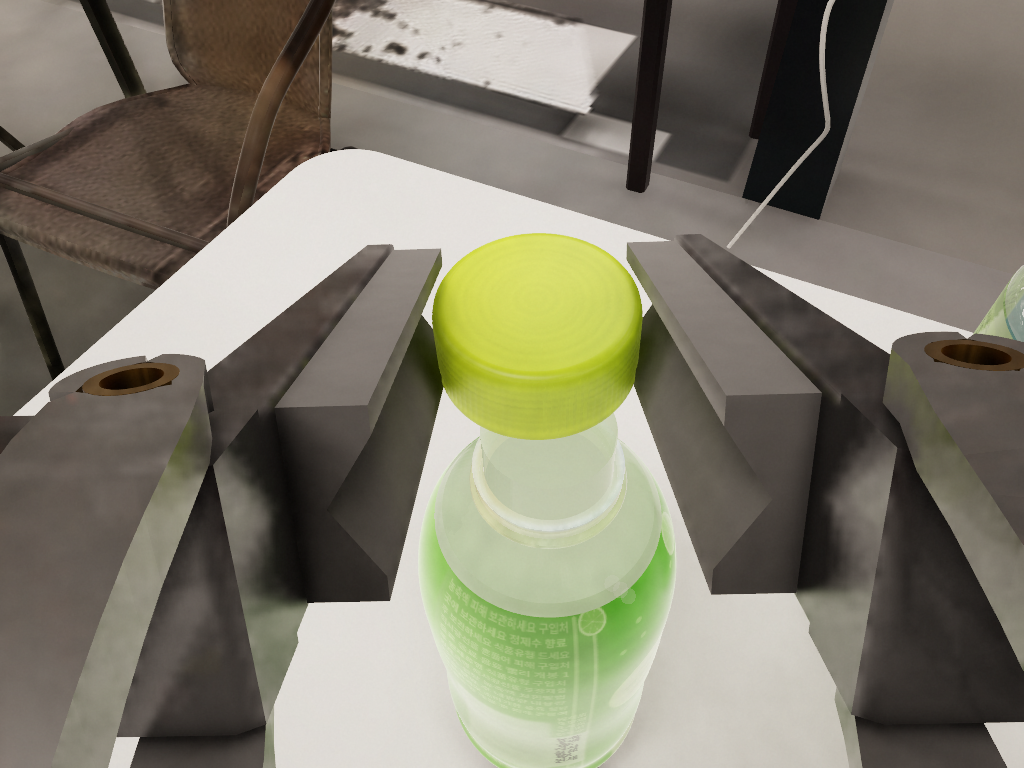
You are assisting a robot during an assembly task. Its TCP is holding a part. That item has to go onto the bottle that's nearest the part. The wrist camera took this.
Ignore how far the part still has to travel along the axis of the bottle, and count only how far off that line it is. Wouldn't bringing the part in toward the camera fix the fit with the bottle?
No
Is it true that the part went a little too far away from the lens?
No
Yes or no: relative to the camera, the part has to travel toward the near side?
No
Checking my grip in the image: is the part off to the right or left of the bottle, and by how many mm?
Left, 2 mm
